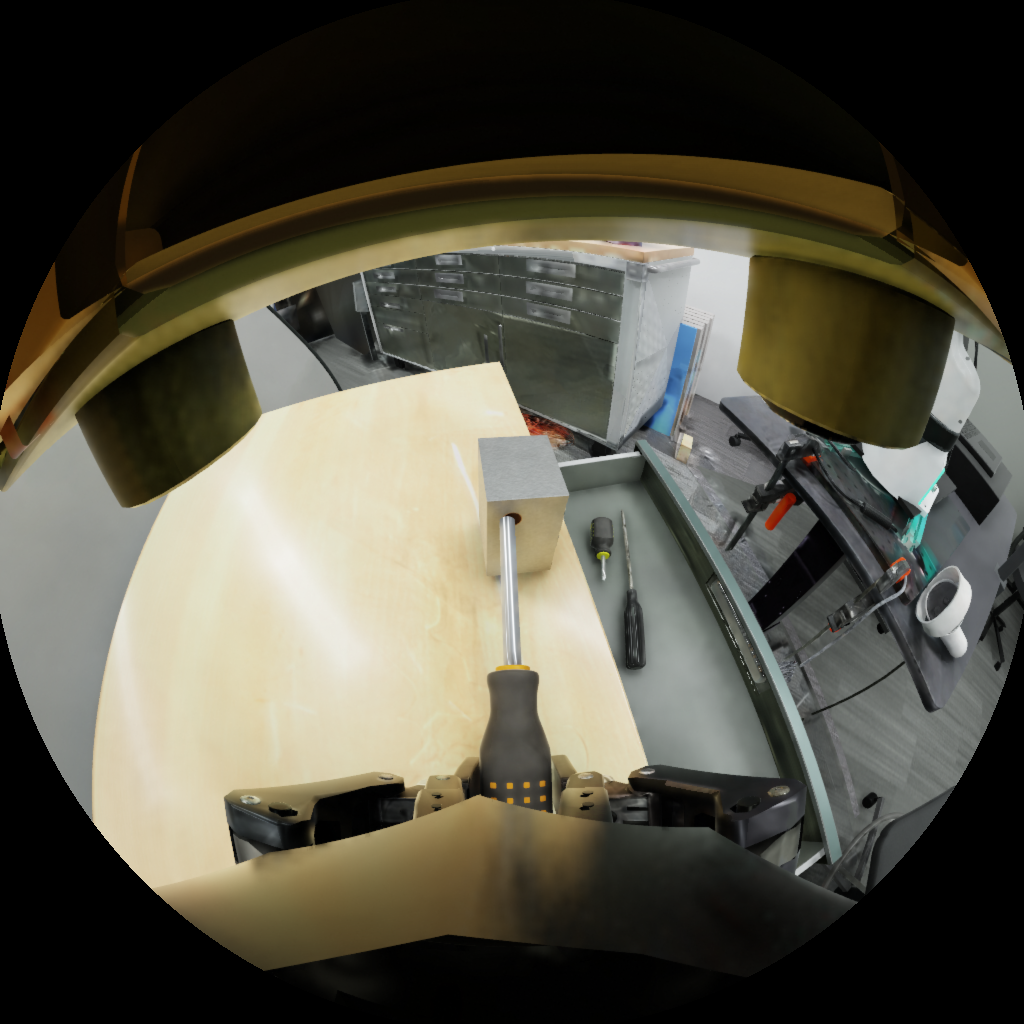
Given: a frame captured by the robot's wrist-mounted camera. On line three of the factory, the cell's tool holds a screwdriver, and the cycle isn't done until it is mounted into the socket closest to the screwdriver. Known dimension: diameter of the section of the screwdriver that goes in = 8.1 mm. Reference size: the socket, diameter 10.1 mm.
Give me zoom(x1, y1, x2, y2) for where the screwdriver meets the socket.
zoom(440, 480, 540, 580)
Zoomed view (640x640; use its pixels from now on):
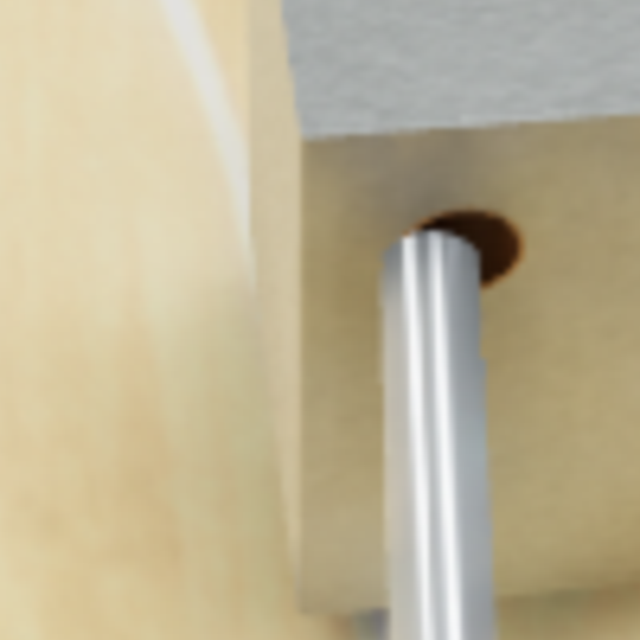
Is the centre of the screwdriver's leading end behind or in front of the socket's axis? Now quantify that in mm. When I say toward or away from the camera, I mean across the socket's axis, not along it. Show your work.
Leading end at x=429, y=254, socket at x=459, y=253
Gap along the axis ≈ 2.4 mm
Pushed straight in, it lands at x=425, y=231
Its miss has a component of 28.0 px toward the viewer
Scale that way ≈ 7.87 px/mm
Offset = 28.0 / 7.87 = 3.6 mm
Answer: in front, 3.6 mm
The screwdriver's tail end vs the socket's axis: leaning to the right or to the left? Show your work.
Leading end at x=429, y=254
30 mm back along its center line: x=440, y=599
If it were straight, that would be at x=489, y=568
The difference has a component of 54.8 px to the left
At about 13.7 px/mm, that's 54.8 / 13.7 = 4.0 mm
Its tail end leans asin(4.0 / 30) = 8° that way, so its leading end points to the right
Answer: left
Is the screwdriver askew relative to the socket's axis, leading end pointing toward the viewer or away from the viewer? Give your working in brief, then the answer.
Leading end at x=429, y=254
30 mm back along its center line: x=440, y=599
If it were straight, that would be at x=489, y=568
The difference has a component of 27.6 px away from the viewer
At about 7.1 px/mm, that's 27.6 / 7.1 = 3.9 mm
Its tail end leans asin(3.9 / 30) = 7° that way, so its leading end points toward the viewer
Answer: toward
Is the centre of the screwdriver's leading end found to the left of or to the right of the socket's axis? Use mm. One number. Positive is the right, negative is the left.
-2.4
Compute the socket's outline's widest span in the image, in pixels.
122 px
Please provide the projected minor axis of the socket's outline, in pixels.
79 px
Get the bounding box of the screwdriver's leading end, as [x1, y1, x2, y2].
[380, 227, 478, 279]
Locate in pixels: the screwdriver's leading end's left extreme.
x=380, y=258
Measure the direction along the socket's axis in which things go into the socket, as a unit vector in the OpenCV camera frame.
[-0.15, -0.74, 0.65]
